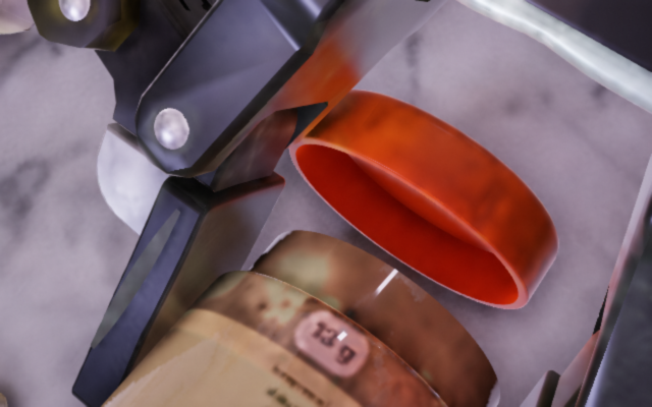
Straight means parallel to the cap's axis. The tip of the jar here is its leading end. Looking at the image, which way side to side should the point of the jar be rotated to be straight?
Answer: Left
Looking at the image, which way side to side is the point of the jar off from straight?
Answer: Right
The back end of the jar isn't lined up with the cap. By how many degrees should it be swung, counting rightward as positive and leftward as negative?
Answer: +3°
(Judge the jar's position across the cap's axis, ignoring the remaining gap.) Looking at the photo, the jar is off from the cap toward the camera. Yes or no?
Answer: Yes
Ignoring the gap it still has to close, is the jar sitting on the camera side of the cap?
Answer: Yes
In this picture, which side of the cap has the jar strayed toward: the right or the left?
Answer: It has strayed toward the right.
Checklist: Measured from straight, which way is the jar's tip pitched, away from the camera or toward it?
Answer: The tip is pitched 13° away from the camera.
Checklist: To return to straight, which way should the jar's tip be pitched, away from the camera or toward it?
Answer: The tip should be pitched 13° toward the camera.
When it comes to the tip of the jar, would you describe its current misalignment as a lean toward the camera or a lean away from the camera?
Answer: Away
